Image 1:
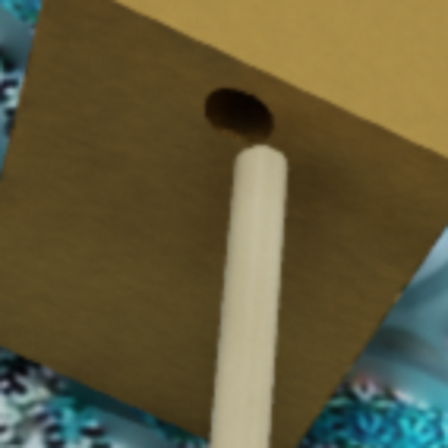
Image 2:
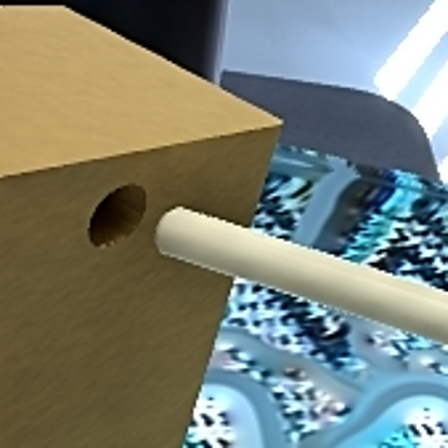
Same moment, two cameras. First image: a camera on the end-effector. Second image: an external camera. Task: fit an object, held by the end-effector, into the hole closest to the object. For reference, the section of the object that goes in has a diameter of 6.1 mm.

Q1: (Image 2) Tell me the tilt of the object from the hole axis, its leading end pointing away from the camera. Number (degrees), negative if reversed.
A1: -11

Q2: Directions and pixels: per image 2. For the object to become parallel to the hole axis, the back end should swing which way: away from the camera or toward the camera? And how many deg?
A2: toward, 11°

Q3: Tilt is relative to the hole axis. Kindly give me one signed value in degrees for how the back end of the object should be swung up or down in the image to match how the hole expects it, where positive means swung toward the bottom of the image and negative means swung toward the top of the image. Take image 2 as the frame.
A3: +11°

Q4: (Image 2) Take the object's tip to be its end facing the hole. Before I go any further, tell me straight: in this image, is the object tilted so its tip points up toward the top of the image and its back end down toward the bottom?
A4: No

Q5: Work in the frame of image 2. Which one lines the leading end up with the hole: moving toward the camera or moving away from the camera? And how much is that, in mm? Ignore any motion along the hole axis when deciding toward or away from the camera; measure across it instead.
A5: toward, 4.2 mm
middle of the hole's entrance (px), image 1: (238, 116)
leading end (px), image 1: (261, 157)
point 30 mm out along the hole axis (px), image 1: (146, 324)
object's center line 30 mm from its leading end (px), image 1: (244, 380)
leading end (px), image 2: (163, 227)
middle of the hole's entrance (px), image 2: (118, 216)
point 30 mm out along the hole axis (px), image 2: (330, 334)
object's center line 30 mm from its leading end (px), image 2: (402, 304)
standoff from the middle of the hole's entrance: 3.0 mm
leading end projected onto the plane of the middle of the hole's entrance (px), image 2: (144, 216)
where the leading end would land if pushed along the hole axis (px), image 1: (270, 138)

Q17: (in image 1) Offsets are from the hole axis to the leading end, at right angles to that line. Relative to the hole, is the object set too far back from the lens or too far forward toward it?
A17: Too far back from the lens, 1.2 mm.

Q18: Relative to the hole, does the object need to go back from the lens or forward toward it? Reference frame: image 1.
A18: Forward toward the lens, 1.2 mm.
